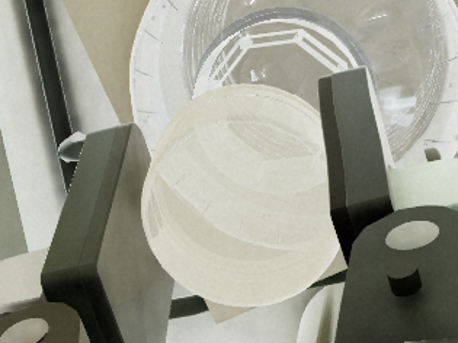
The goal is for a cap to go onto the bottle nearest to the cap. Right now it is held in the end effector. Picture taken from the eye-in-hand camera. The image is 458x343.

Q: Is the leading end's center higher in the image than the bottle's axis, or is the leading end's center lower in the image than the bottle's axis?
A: lower

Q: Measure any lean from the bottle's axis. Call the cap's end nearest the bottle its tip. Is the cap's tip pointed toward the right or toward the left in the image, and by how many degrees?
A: Toward the left, 2.8°

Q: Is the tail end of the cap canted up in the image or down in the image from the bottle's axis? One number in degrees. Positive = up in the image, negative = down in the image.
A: -10.2

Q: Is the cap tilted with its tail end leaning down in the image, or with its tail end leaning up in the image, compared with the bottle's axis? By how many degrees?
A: 10.2° down

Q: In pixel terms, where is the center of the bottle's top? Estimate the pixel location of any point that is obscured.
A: [278, 107]

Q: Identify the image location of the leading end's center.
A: [248, 178]

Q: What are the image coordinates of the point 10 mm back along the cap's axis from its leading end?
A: [244, 205]

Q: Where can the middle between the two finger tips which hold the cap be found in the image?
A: [246, 153]

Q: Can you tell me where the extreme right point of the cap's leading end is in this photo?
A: [348, 178]

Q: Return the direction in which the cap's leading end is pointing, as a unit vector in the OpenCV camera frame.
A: [0.06, -0.21, 0.98]

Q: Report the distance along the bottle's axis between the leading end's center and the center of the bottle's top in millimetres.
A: Can't tell exactly from nearly end-on: roughly 0 to 16 mm. A side view would help.

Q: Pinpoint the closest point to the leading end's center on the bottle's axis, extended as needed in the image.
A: [275, 110]

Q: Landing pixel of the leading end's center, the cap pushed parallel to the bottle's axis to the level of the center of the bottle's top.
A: [252, 173]

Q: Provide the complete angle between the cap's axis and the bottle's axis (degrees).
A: 10.5
